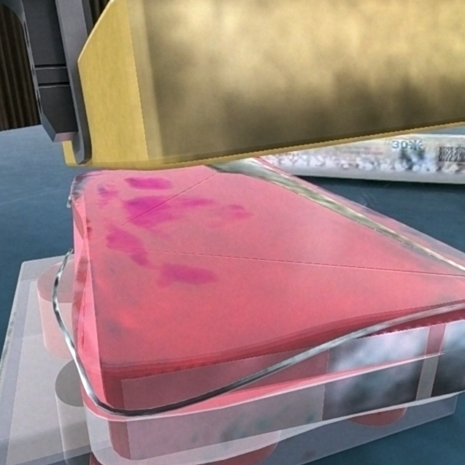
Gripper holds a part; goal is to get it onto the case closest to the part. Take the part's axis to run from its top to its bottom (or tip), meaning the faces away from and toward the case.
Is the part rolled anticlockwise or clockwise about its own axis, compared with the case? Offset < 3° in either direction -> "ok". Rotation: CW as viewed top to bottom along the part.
Anticlockwise

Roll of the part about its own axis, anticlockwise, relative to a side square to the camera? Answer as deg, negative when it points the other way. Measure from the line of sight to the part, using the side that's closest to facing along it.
25

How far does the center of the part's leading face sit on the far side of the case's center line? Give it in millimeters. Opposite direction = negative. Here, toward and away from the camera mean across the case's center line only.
1.0

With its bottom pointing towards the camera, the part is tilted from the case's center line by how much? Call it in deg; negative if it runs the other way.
11

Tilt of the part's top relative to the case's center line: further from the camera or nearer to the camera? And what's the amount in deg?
11° further

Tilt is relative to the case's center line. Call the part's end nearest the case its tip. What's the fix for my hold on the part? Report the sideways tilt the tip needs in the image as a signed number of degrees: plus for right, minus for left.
-5°

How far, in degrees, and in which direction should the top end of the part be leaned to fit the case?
5° to the right
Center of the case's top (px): (213, 205)
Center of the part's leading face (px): (211, 151)
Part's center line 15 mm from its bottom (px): (205, 98)
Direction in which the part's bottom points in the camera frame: [0.12, 0.98, 0.16]
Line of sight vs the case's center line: 70°
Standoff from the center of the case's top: 16.2 mm
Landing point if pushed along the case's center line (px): (212, 204)
